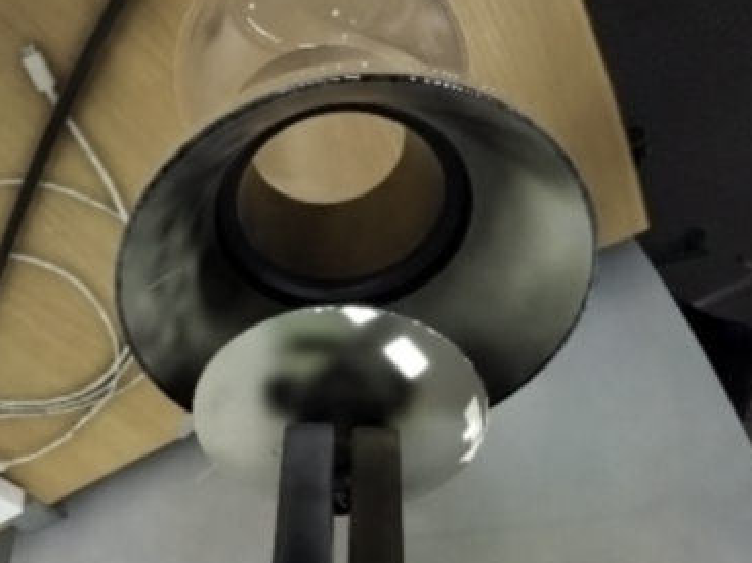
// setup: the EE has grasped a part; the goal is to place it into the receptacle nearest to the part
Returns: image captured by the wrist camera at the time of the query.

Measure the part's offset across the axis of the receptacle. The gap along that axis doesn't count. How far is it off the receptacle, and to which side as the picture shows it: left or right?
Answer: 7.2 mm to the left
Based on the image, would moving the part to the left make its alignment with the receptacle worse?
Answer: Yes
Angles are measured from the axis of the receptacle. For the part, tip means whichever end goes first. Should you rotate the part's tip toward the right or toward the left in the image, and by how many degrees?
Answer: Toward the left, 5°
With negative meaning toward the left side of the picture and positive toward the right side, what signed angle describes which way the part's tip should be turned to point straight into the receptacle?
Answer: -5°
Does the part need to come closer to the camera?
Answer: Yes.
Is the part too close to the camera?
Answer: No.
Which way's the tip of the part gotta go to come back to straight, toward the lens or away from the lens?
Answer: Toward
